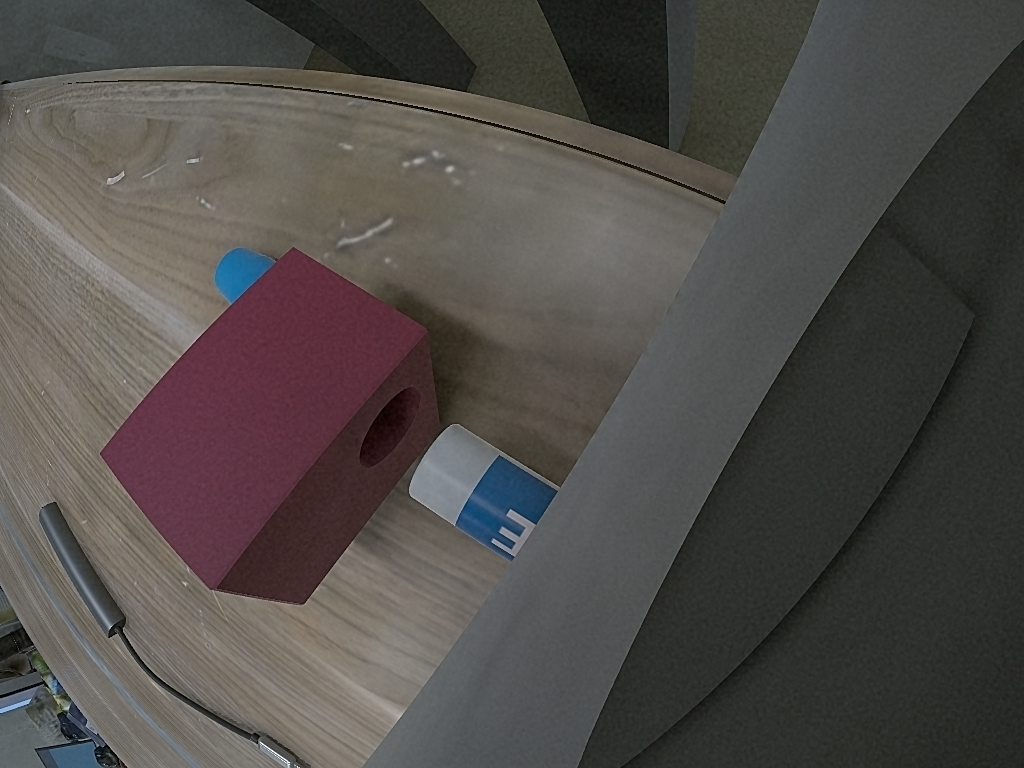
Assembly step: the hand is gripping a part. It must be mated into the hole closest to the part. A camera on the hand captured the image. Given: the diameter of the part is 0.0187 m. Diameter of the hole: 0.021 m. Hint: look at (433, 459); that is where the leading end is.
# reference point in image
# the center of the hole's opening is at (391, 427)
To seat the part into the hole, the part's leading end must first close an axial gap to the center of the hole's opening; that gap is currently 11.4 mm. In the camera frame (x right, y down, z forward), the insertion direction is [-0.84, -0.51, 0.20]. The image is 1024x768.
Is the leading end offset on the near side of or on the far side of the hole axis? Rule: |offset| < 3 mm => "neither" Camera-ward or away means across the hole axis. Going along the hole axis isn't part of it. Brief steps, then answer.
Leading end at (433, 459), hole at (391, 427)
Gap along the axis ≈ 11.4 mm
Pushed straight in, it lands at (392, 430)
Its miss has a component of 2.4 px to the far side
Scale that way ≈ 1.57 px/mm
Offset = 2.4 / 1.57 = 1.5 mm
So: neither
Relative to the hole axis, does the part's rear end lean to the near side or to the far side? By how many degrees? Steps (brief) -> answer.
If it were straight, the part would be seen about 76° from end-on
It's seen about 77° from end-on
Its rear end leans 77 - 76 = 1° to the far side, so its leading end points to the near side
So: 1 degree to the far side
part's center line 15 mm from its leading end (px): (492, 497)
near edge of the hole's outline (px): (376, 417)
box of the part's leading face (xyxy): [407, 422, 457, 495]
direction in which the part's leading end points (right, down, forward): [-0.85, -0.51, 0.17]
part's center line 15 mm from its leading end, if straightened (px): (491, 498)
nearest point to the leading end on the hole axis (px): (432, 456)
